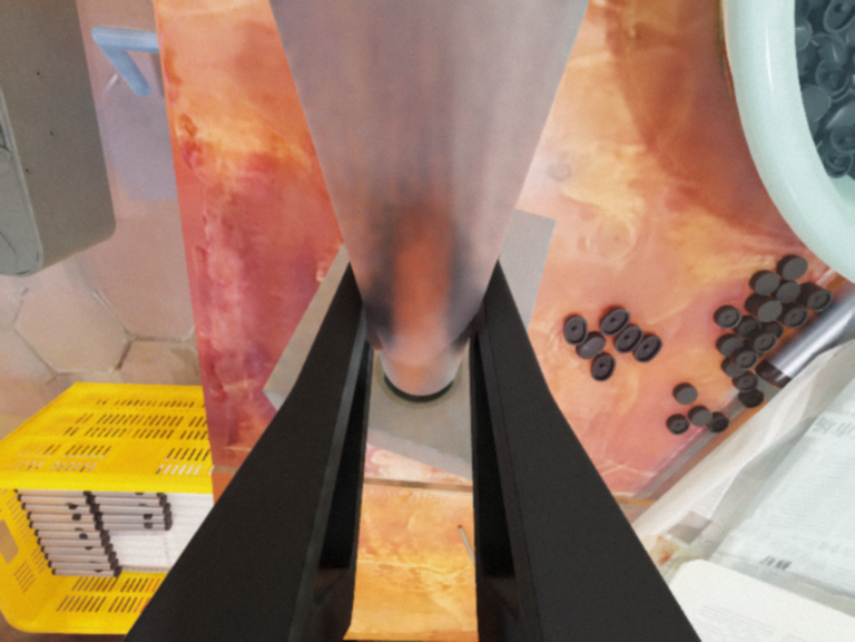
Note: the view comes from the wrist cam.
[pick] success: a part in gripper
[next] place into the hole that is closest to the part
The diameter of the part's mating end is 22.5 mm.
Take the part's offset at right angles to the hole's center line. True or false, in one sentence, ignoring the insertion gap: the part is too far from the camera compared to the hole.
False, it is not too far from the camera.

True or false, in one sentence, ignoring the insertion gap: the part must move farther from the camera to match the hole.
True, it must move farther from the camera.

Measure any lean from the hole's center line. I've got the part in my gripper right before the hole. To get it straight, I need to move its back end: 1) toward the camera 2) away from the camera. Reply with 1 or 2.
2

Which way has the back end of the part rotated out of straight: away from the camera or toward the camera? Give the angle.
Toward the camera, 11°

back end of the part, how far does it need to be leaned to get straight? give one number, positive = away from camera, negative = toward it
+11°
